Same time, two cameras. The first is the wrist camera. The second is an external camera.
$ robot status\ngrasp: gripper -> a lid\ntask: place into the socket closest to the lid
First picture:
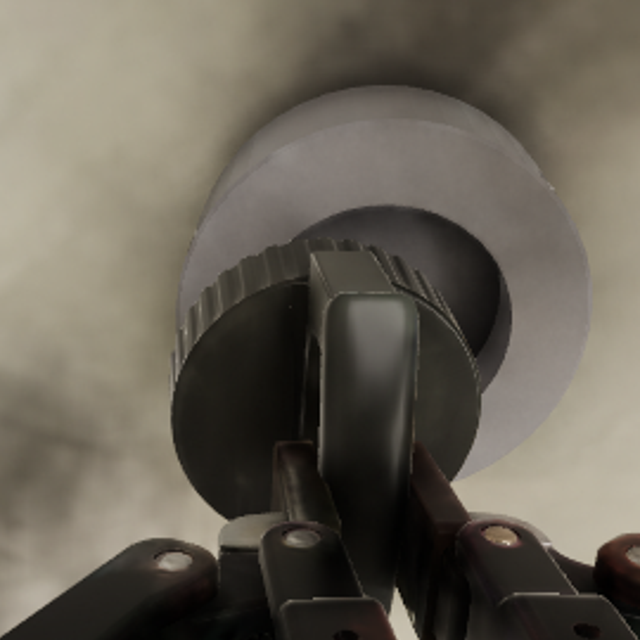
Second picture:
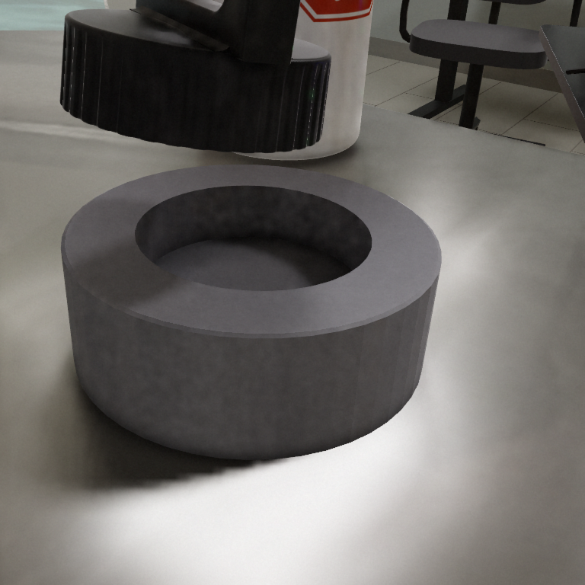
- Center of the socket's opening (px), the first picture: [378, 332]
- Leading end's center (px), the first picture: [314, 378]
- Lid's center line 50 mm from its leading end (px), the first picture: [348, 496]
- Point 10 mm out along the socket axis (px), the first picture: [380, 348]
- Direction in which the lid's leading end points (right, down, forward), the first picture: [-0.06, -0.51, 0.86]
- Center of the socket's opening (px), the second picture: [254, 231]
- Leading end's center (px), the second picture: [194, 117]
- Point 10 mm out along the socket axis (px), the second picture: [255, 200]
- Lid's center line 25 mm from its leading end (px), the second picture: [204, 20]
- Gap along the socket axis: 35 mm
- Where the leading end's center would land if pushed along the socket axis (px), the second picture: [195, 235]
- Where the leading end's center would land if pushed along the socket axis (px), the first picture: [316, 315]

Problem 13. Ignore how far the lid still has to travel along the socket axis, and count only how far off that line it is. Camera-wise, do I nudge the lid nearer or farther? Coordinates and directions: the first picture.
farther

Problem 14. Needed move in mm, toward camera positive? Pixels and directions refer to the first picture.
-6 mm

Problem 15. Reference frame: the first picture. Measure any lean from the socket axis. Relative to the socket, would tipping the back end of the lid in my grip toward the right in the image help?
No

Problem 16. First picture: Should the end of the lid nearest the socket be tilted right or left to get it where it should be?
right

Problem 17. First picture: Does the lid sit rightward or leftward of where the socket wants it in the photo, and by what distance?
Leftward, 17 mm

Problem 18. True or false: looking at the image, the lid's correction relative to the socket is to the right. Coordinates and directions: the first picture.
True

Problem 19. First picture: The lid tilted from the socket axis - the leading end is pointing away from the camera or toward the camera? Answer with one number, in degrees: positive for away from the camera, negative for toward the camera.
1
